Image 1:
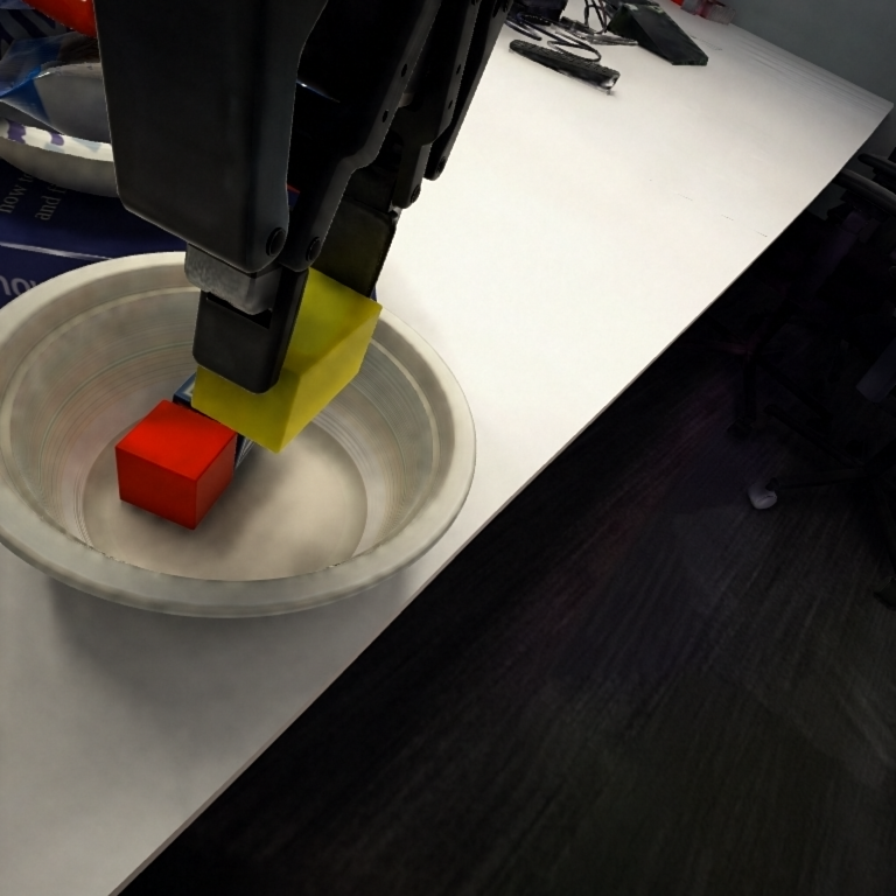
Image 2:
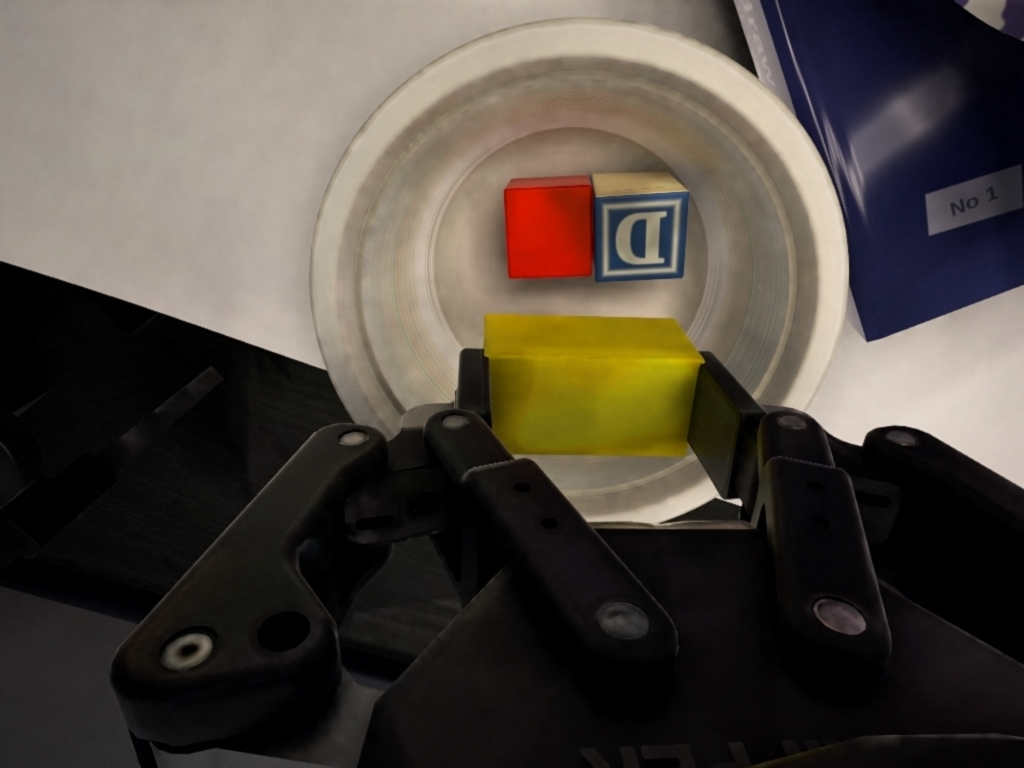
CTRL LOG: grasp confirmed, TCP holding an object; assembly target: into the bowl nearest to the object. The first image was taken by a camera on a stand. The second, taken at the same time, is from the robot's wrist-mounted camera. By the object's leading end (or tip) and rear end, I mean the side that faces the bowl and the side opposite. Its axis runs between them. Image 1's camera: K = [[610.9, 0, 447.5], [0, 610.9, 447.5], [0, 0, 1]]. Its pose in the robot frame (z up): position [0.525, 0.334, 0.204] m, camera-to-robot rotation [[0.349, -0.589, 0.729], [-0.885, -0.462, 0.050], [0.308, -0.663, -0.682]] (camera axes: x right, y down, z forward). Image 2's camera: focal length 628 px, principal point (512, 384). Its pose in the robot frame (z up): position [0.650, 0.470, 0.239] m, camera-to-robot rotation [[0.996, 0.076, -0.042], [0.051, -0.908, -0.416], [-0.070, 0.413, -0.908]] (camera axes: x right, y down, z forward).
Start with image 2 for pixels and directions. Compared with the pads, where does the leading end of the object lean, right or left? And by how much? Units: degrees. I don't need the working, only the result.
Right, 1°
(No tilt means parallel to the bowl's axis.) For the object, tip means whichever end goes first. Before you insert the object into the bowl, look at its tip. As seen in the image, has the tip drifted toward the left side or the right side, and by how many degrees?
The left side, 6 degrees
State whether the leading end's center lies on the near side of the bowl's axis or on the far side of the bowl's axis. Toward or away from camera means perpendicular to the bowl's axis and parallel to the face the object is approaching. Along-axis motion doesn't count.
Far side
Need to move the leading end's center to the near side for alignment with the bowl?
Yes
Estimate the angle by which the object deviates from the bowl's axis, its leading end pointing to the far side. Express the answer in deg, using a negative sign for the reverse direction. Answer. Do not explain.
-3
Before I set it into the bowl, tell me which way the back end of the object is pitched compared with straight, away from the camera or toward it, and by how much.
Away from the camera by 3°
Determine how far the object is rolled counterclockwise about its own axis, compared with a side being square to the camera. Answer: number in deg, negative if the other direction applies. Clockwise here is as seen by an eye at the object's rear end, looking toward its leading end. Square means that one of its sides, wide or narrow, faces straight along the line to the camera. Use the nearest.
-19
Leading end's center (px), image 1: (282, 388)
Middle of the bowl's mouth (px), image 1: (247, 390)
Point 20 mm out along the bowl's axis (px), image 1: (253, 342)
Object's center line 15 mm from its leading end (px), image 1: (293, 351)
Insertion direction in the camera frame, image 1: [-0.31, 0.66, 0.68]
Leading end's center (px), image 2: (576, 360)
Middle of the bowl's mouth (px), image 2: (568, 320)
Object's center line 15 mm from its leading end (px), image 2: (582, 384)
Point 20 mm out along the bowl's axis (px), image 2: (569, 344)
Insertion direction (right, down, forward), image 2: [0.07, -0.41, 0.91]
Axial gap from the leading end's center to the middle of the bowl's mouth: 5 mm
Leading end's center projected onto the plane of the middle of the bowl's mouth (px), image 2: (575, 354)
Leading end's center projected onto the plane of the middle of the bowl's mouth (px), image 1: (280, 400)
